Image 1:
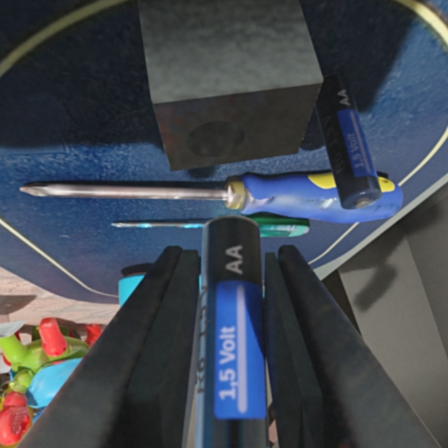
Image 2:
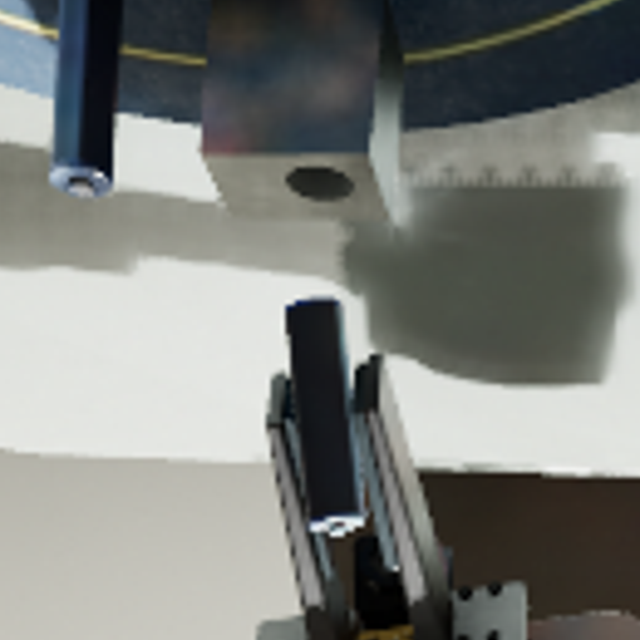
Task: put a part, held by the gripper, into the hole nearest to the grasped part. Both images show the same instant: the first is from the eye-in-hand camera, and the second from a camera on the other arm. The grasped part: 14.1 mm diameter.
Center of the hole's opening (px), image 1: (215, 140)
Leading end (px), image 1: (231, 228)
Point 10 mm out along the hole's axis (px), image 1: (222, 172)
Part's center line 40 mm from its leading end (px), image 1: (232, 404)
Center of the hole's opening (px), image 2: (320, 183)
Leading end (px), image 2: (313, 304)
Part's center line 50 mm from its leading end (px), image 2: (337, 530)
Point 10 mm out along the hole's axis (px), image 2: (316, 228)
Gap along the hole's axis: 26.5 mm
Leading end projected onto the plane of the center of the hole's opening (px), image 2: (323, 187)
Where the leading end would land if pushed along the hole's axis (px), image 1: (213, 137)

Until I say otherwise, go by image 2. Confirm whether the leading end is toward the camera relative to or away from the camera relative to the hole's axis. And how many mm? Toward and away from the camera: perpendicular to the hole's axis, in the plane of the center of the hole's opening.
Away, 1.3 mm

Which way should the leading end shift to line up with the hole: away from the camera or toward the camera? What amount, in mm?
Toward, 1.3 mm

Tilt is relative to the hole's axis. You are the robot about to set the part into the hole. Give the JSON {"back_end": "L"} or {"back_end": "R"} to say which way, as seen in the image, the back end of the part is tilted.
{"back_end": "R"}

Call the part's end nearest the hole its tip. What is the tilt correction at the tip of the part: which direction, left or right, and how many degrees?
Right, 12°

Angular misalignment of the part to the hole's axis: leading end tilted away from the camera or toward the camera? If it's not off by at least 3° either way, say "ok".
Toward
